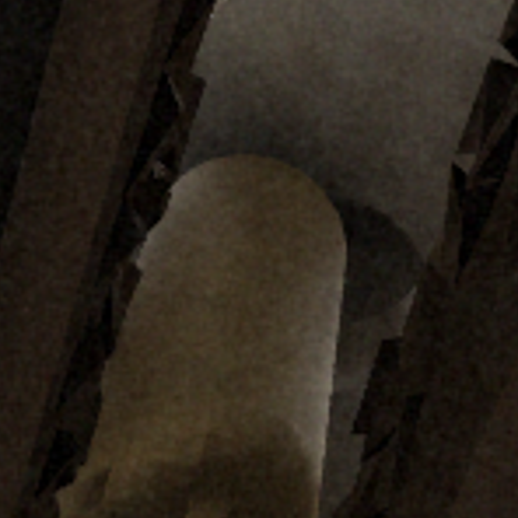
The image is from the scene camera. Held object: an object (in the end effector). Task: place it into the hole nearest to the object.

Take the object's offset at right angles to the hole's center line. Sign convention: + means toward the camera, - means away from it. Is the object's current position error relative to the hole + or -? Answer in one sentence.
The error is +.
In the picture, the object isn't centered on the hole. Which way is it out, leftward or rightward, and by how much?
Leftward, 4.6 mm
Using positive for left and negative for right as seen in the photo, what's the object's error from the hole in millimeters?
+4.6 mm
